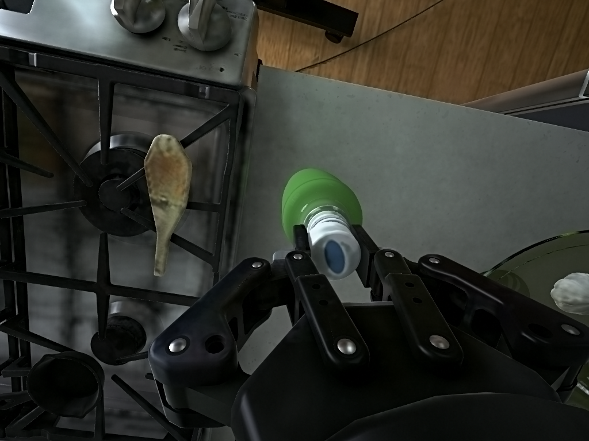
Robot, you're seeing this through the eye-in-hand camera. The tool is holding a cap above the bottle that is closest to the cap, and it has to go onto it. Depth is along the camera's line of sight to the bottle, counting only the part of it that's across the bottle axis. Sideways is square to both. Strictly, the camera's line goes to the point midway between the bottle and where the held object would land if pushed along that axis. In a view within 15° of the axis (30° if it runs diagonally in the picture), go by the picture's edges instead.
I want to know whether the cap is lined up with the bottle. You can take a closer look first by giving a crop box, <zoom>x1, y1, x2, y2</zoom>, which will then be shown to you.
<zoom>290, 210, 390, 310</zoom>
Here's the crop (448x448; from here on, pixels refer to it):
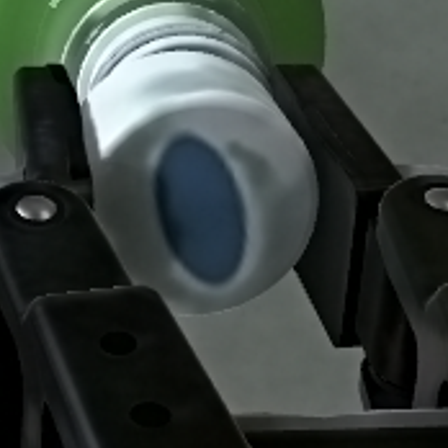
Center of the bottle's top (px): (188, 132)
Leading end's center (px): (175, 157)
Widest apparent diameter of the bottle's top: 187 px
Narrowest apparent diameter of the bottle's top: 175 px
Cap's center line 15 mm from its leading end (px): (197, 204)
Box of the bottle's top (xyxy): [95, 42, 281, 219]
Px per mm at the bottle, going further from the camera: 6.8
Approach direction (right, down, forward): [-0.02, -0.24, 0.97]
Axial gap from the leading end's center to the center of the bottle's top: 7 mm
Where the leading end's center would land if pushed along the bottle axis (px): (168, 141)
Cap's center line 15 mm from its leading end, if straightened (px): (192, 197)

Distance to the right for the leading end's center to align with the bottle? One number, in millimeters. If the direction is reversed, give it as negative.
3

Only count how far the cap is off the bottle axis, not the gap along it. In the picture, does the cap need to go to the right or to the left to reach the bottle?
It needs to go to the right.

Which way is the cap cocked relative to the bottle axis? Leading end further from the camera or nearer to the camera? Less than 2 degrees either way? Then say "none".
Nearer

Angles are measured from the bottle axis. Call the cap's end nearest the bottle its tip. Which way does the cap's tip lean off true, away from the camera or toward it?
Toward
